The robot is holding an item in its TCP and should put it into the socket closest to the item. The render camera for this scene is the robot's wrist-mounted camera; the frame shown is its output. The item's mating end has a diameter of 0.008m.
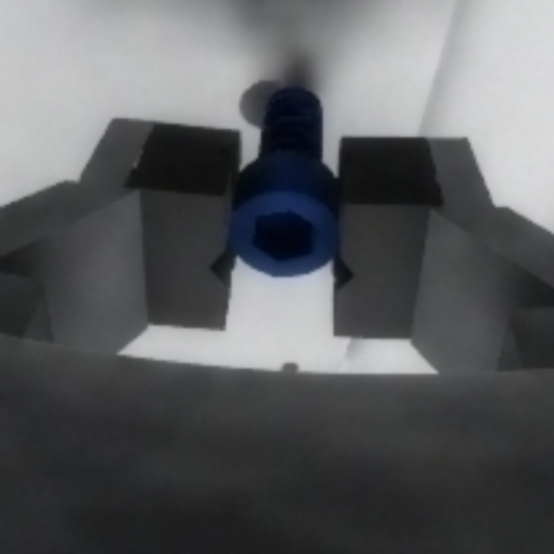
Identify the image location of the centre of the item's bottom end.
[293, 110]
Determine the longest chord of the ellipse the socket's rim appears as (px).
57
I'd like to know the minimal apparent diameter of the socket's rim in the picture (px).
47
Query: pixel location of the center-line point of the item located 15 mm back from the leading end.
[289, 169]
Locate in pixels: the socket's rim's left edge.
[240, 108]
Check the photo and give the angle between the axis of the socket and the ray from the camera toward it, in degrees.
33
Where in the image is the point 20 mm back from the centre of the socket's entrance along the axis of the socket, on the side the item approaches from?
[277, 193]
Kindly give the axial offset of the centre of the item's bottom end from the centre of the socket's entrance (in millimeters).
2.8
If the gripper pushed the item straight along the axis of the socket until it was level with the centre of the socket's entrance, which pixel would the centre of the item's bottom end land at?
[292, 99]
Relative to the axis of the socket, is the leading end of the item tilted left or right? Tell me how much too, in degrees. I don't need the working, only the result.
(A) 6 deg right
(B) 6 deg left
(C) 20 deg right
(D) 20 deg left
A
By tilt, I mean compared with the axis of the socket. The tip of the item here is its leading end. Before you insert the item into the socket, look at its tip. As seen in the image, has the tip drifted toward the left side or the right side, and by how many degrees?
The right side, 6 degrees
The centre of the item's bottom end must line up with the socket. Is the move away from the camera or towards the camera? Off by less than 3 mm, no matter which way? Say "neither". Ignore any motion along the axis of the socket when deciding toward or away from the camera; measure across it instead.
neither
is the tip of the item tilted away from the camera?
yes
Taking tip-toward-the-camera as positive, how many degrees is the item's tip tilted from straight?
-4 degrees
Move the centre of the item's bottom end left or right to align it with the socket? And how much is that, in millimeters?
3.5 mm left
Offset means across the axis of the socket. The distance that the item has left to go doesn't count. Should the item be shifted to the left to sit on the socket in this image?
Yes
